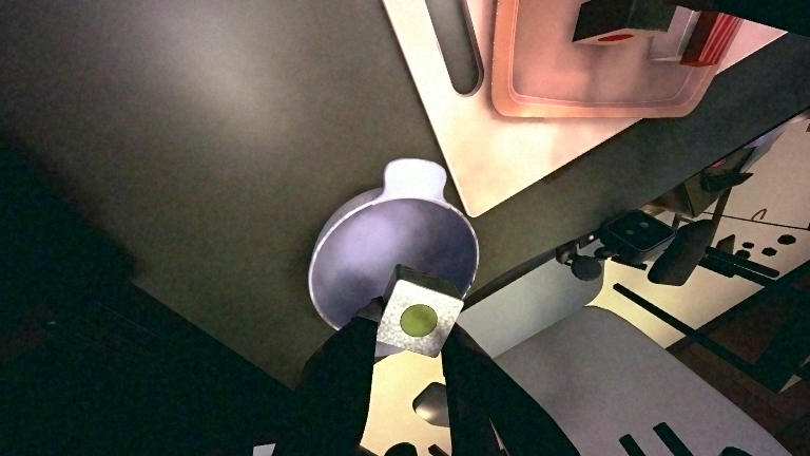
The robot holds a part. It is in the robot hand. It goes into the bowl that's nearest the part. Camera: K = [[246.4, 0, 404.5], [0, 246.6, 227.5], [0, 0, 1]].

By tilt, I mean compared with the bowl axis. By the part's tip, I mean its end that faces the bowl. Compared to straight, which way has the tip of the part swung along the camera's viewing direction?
Away from the camera
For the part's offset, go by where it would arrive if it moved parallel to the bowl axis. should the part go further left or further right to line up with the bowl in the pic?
further left
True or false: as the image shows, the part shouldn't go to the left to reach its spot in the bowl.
False
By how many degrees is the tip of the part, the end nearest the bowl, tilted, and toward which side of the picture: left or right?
7° to the right
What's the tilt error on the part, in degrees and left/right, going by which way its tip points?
7° right
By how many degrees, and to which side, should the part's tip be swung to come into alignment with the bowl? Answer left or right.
7 degrees, left
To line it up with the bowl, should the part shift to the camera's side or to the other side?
the other side
